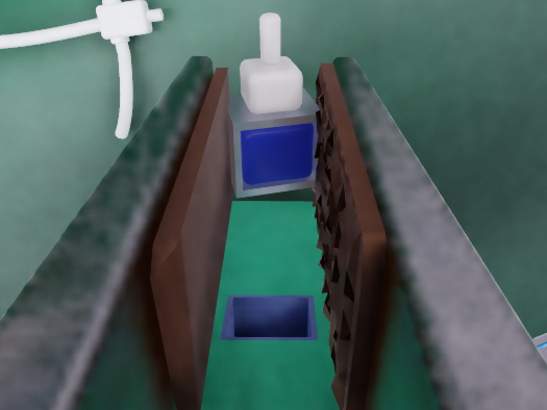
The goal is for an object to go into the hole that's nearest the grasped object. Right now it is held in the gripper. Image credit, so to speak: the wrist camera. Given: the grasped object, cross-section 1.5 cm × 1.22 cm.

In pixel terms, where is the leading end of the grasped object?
(271, 174)
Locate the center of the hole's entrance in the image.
(269, 316)
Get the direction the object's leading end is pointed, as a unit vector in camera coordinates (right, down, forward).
[-0.01, 0.88, 0.48]
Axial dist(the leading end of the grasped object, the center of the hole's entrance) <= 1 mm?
No
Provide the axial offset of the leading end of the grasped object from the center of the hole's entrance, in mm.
28.7 mm
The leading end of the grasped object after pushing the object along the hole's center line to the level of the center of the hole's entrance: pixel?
(271, 310)
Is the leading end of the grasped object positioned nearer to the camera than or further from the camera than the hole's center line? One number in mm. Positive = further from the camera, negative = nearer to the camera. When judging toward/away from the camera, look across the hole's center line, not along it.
1.8
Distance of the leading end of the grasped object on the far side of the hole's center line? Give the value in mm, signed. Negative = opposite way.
1.8
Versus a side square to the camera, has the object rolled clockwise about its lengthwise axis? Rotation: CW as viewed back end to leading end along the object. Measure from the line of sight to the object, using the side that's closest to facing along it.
No
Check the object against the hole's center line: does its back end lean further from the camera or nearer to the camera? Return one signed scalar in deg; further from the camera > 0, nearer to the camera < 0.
-13
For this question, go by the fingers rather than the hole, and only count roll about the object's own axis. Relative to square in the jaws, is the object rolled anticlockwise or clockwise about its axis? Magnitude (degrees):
Anticlockwise, 15°
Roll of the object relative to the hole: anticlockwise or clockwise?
Anticlockwise
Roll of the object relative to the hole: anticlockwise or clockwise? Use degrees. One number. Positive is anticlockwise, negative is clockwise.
15
